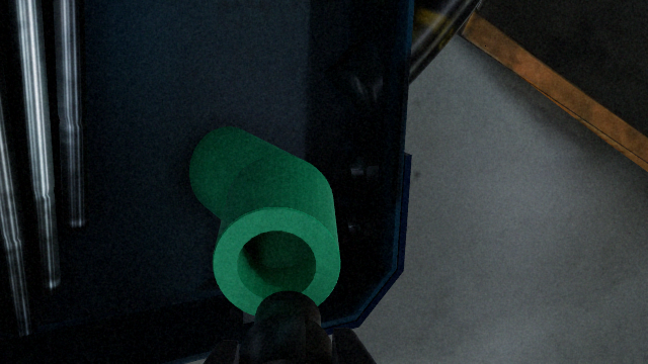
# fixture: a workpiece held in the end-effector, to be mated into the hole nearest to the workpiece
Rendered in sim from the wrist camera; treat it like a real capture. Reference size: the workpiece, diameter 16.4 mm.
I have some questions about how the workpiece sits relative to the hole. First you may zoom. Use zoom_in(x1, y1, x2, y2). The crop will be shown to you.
zoom_in(180, 124, 420, 364)
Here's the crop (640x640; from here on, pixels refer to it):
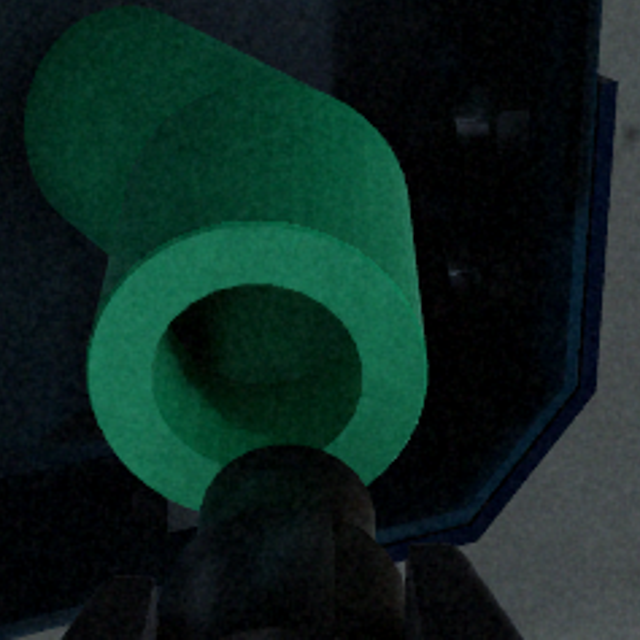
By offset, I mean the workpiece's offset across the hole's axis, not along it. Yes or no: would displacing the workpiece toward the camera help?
No
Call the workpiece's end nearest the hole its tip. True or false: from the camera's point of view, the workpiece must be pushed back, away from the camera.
True
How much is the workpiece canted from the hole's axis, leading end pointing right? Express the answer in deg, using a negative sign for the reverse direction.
0.2
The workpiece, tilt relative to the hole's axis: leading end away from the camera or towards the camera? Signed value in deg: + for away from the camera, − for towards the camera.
0.8
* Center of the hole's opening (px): (257, 378)
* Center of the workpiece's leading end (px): (287, 515)
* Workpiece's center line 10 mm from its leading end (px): (284, 598)
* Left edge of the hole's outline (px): (150, 374)
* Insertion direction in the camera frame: [-0.03, -0.38, 0.92]
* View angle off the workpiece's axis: 32.9 deg
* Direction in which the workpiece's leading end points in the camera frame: [-0.03, -0.37, 0.93]
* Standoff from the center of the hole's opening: 24.0 mm
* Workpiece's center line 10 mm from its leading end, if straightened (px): (284, 600)
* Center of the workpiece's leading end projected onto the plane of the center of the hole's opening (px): (291, 354)
